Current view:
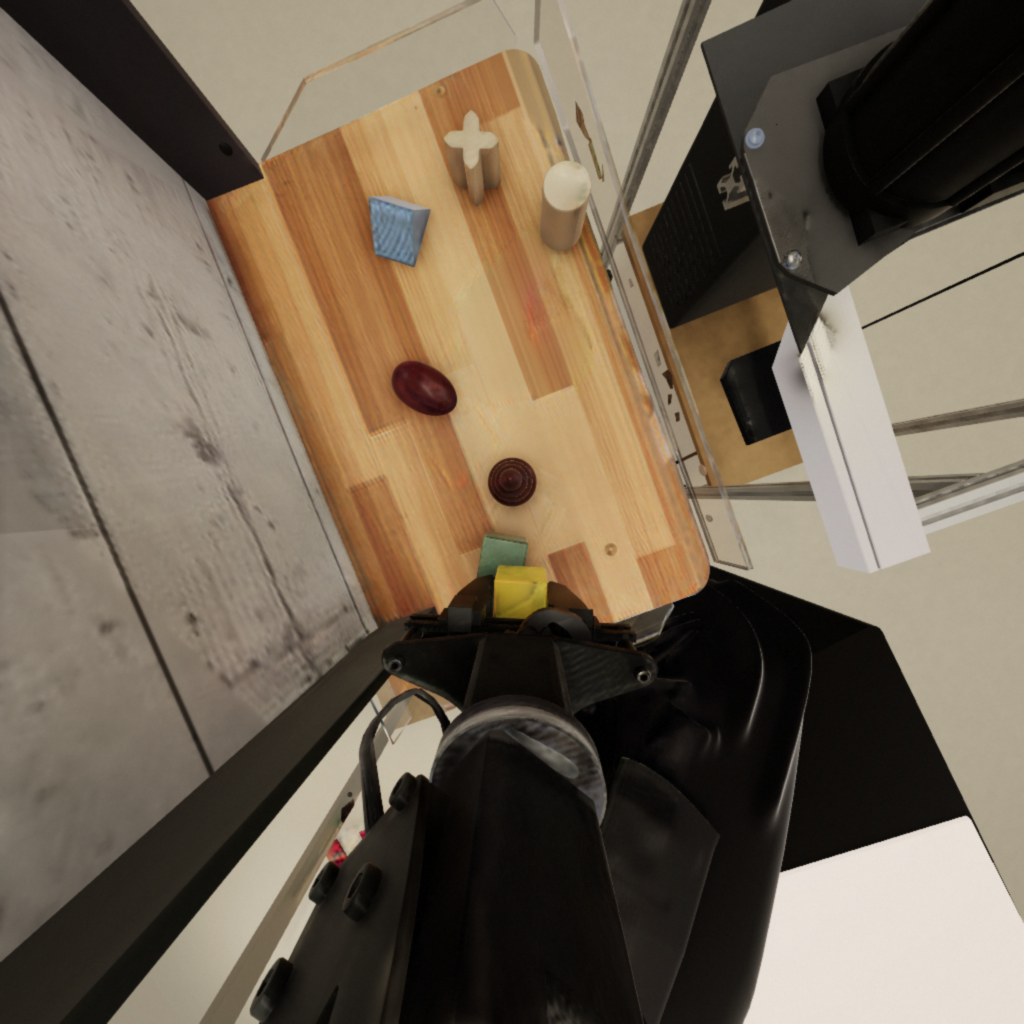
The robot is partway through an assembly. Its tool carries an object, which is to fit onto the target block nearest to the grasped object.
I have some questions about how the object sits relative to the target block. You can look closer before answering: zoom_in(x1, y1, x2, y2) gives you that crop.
zoom_in(430, 480, 620, 670)
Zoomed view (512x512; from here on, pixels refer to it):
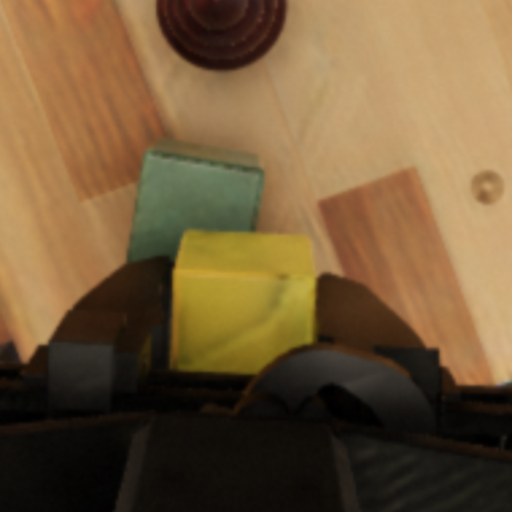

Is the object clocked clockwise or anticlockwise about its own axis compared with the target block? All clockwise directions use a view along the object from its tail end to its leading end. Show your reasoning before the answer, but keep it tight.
Across its leading end, its midline runs from (182, 289) to (307, 295)
Matched to the target block, that would run from (183, 282) to (306, 303)
So it's rolled about 7° anticlockwise
=> anticlockwise

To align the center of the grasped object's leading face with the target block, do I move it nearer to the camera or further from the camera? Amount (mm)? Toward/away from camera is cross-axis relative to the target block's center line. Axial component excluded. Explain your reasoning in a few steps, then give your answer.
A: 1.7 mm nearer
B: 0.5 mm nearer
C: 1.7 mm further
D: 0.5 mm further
Leading end at (244, 292), target block at (183, 286)
Gap along the axis ≈ 4.8 mm
Pushed straight on, it lands at (244, 286)
Its miss has a component of 7.0 px nearer to the camera
Scale that way ≈ 4.13 px/mm
Offset = 7.0 / 4.13 = 1.7 mm
=> C

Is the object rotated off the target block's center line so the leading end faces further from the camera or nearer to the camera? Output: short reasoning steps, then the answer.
Leading end at (244, 292)
20 mm back along its center line: (244, 327)
If it were straight, that would be at (244, 322)
The difference has a component of 5.0 px further from the camera
At about 4.73 px/mm, that's 5.0 / 4.73 = 1.1 mm
Its tail end leans asin(1.1 / 20) = 3° that way, so its leading end points nearer to the camera
=> nearer
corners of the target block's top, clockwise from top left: (143, 149), (266, 170), (223, 421), (102, 399)
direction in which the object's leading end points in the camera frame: [0.03, -0.11, 0.99]
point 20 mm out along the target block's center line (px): (177, 314)
